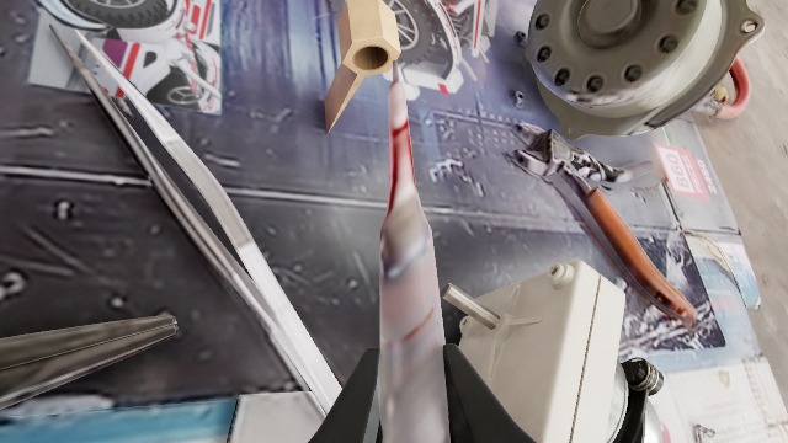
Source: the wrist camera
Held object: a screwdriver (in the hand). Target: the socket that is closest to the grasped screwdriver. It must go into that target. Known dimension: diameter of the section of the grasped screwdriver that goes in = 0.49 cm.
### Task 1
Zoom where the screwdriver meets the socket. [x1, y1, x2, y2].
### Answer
[310, 0, 450, 140]
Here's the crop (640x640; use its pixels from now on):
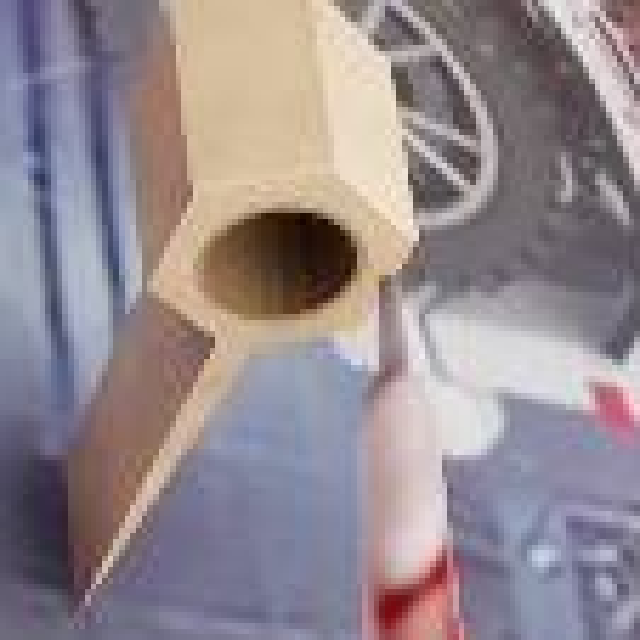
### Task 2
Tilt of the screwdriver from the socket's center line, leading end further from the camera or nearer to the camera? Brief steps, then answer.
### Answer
If it were straight, the screwdriver would be seen about 50° from end-on
It's seen about 46° from end-on
Its back end leans 50 - 46 = 4° nearer to the camera, so its leading end points further from the camera
=> Further
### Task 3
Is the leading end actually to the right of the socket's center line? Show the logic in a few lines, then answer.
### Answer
Leading end at (388, 279), socket at (280, 265)
Gap along the axis ≈ 2.2 mm
Pushed straight in, it lands at (384, 254)
Its miss has a component of 104.6 px to the right
Scale that way ≈ 14.76 px/mm
Offset = 104.6 / 14.76 = 7.1 mm
=> Yes
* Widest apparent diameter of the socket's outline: 154 px
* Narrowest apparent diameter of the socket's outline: 105 px
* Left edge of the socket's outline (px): (203, 276)
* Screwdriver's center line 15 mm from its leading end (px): (400, 453)
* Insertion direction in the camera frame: [-0.12, -0.92, 0.36]
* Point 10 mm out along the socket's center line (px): (296, 385)
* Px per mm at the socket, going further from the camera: 10.0
